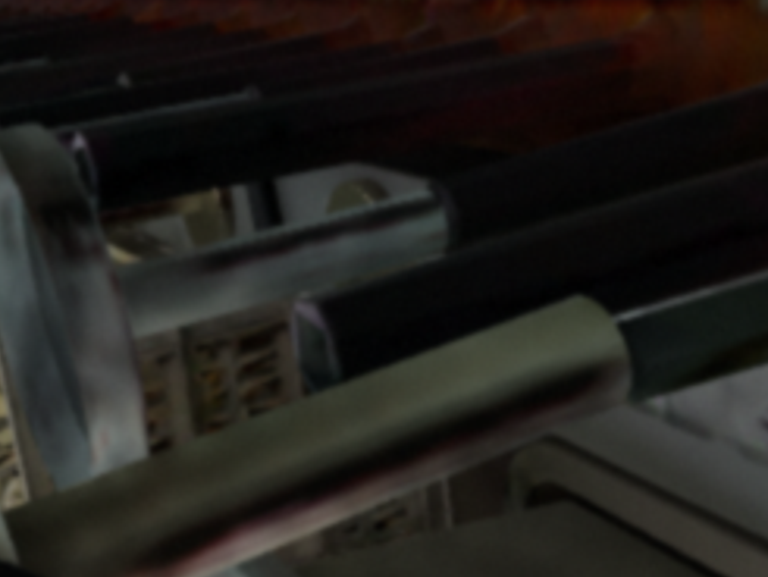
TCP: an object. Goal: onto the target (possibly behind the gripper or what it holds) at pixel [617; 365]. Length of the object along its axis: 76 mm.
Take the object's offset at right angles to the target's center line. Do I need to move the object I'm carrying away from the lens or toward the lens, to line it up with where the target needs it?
I need to move it toward the lens.
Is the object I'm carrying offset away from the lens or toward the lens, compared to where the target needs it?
It's offset away from the lens.
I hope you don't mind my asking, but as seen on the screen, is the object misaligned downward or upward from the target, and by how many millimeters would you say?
Upward, 2 mm
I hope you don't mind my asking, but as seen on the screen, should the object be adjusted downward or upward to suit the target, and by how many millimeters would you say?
Downward, 2 mm
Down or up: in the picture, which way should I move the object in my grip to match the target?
down
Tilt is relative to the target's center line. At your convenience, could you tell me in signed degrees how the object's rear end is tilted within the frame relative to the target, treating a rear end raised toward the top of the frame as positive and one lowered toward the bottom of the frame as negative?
-5°
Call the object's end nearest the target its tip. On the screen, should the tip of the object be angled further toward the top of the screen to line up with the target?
No
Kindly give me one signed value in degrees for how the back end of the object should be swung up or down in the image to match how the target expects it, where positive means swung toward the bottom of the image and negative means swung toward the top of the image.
-5°
